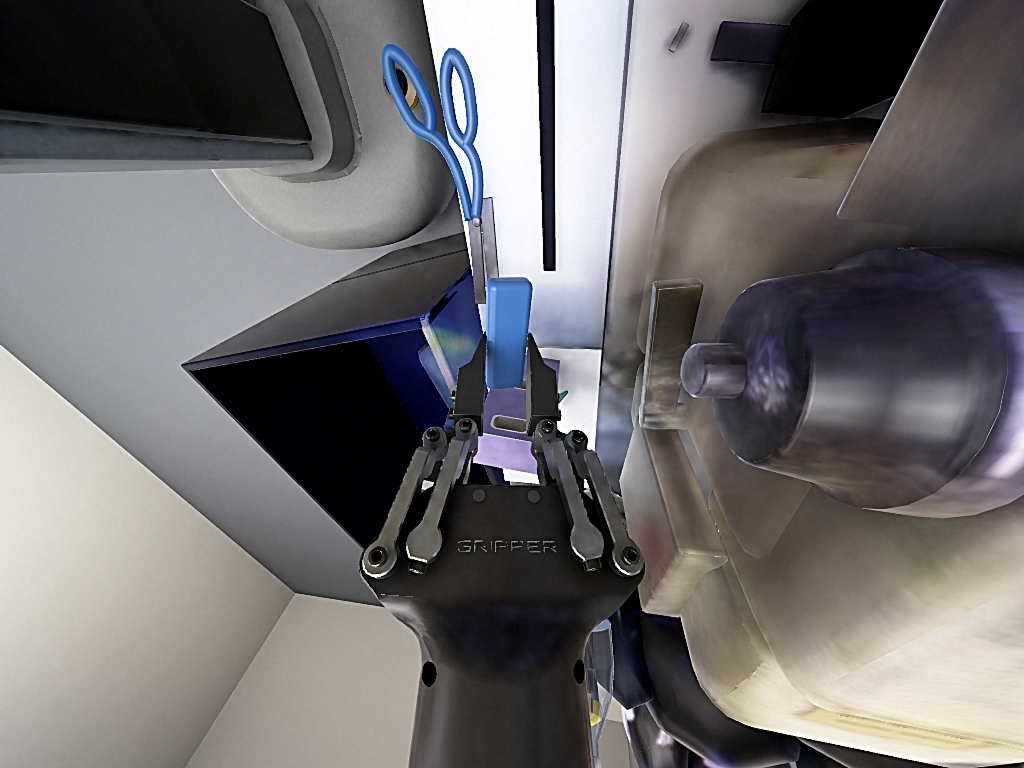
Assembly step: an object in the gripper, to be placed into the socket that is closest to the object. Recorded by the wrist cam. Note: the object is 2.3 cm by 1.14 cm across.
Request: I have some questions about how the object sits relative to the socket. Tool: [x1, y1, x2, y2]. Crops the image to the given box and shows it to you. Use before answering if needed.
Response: [410, 230, 620, 440]
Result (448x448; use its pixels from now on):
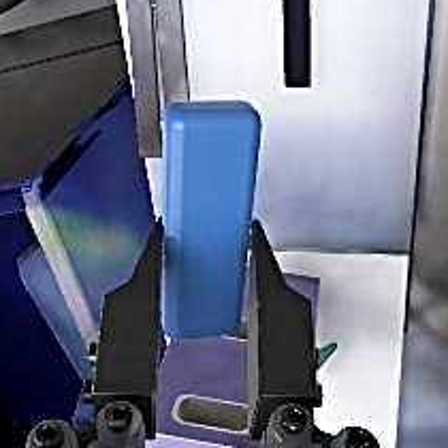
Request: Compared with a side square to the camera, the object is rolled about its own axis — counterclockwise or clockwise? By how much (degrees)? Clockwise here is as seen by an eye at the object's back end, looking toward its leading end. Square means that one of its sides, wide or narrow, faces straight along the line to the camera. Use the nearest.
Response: 15.7° counterclockwise
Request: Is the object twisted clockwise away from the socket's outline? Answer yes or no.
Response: No
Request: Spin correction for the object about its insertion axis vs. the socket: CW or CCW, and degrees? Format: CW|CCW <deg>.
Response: CW 24.1
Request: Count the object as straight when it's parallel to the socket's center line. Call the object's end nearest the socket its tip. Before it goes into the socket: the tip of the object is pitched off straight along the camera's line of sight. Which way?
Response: Away from the lens
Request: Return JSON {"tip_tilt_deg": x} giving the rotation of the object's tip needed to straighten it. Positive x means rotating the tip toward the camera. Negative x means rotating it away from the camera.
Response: {"tip_tilt_deg": 1.7}
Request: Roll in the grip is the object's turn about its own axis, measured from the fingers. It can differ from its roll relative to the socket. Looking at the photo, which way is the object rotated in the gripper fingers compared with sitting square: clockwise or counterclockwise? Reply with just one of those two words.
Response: counterclockwise
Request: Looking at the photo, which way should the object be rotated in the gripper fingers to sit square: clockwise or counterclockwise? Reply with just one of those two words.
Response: clockwise
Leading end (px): x=200, y=331
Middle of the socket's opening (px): x=214, y=413
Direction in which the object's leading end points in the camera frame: [-0.06, 0.78, 0.63]
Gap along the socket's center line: 33.2 mm
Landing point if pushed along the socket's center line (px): x=193, y=412
